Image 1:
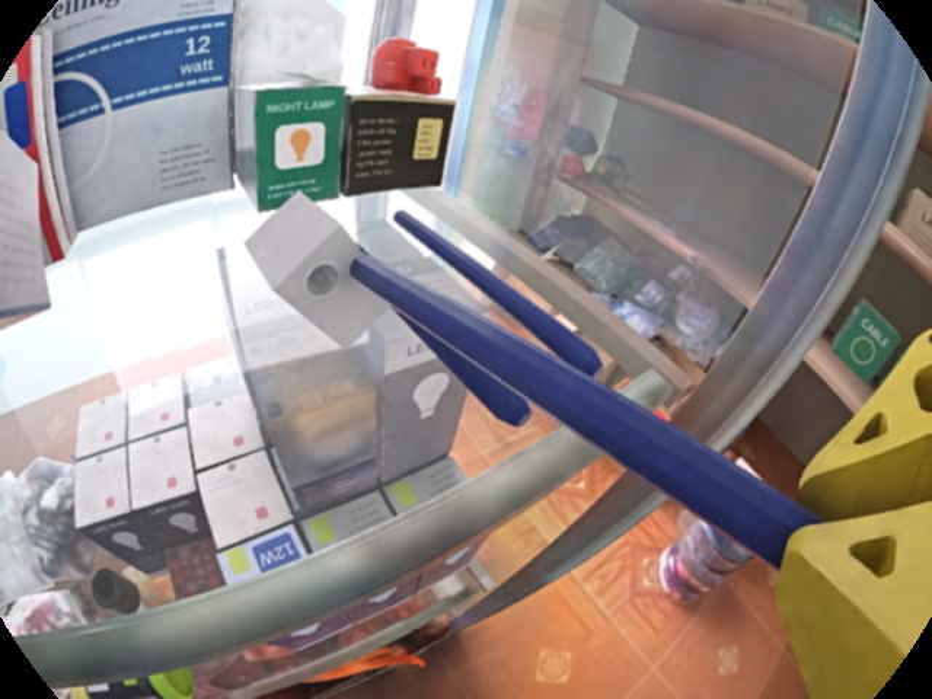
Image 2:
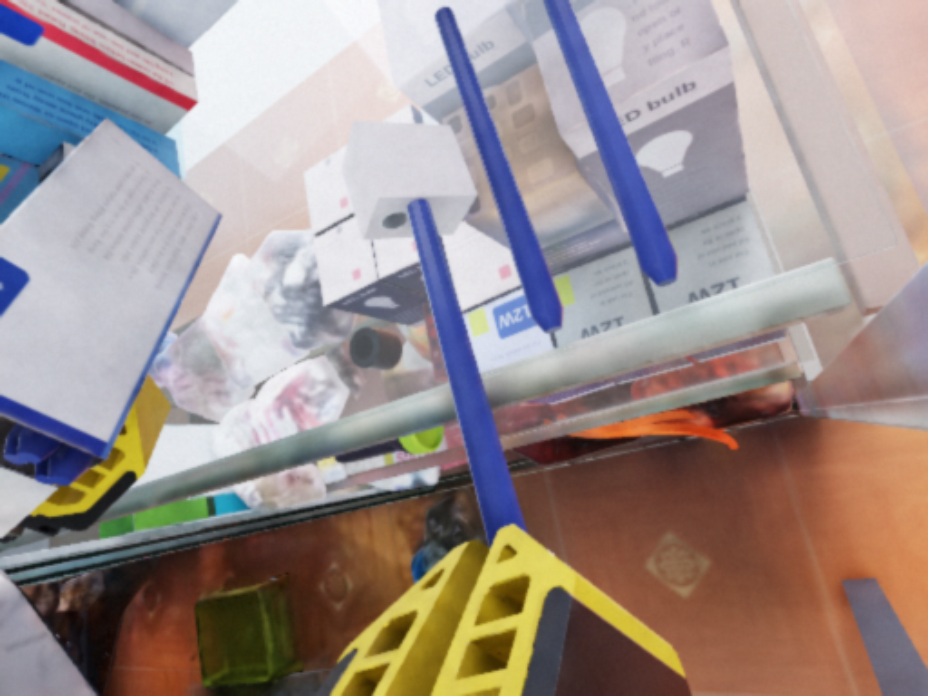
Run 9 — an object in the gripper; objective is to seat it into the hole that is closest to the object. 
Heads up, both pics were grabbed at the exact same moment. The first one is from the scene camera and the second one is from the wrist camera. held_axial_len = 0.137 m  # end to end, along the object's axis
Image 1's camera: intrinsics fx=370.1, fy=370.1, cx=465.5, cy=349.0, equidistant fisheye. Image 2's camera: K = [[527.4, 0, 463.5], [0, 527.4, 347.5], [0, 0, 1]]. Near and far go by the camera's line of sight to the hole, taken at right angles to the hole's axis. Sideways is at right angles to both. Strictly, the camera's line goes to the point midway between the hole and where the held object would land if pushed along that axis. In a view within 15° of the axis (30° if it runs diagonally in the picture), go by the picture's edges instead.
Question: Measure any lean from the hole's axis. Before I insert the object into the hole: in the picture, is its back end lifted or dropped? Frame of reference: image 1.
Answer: Lifted
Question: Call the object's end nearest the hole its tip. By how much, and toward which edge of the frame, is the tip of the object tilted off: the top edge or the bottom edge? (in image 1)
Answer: 6° toward the bottom edge
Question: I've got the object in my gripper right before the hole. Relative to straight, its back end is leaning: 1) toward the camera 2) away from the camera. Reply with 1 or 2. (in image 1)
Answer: 1
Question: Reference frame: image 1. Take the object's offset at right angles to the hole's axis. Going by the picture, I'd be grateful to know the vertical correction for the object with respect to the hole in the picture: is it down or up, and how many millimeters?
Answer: Down, 9.8 mm
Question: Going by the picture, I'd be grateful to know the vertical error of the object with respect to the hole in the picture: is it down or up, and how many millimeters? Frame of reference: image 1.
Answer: Up, 9.8 mm
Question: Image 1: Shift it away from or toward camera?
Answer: Toward
